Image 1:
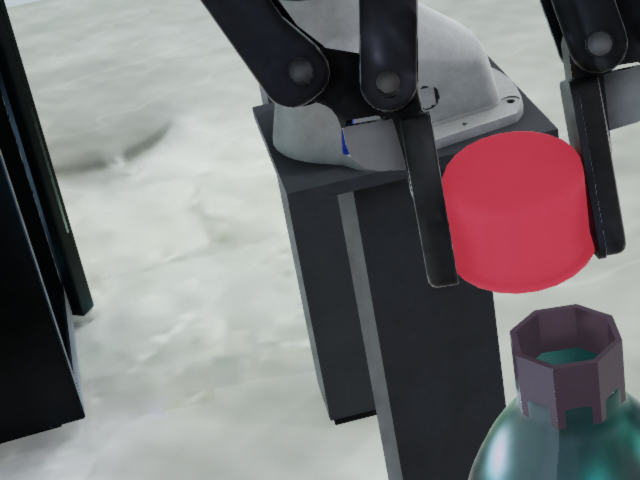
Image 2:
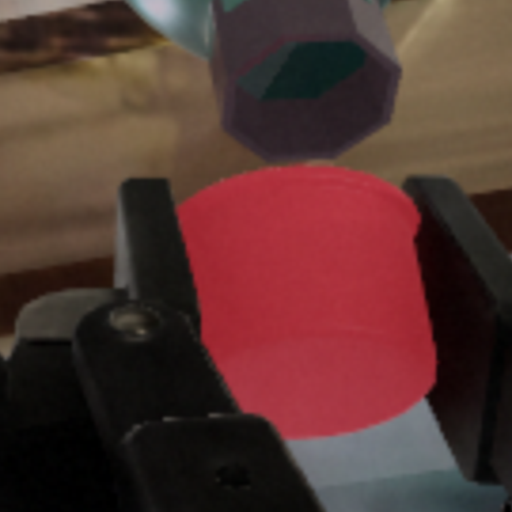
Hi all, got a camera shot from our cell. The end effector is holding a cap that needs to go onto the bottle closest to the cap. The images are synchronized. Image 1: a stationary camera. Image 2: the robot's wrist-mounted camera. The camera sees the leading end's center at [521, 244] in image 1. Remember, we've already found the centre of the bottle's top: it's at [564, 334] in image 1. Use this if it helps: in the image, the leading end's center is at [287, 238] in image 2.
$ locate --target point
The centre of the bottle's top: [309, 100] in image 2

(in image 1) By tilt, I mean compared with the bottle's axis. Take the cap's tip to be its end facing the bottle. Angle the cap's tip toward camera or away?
toward
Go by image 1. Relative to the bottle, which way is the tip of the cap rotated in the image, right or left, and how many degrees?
Right, 2 degrees
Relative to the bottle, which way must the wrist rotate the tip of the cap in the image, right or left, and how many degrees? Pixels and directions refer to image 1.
Left, 2 degrees
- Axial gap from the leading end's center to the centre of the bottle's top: 25.6 mm
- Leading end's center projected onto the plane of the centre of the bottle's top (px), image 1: [530, 339]
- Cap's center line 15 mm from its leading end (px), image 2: [301, 345]
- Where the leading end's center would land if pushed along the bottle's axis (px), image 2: [254, 102]
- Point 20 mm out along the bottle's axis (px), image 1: [558, 261]
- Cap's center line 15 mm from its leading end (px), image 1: [514, 191]
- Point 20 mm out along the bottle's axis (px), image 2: [339, 204]
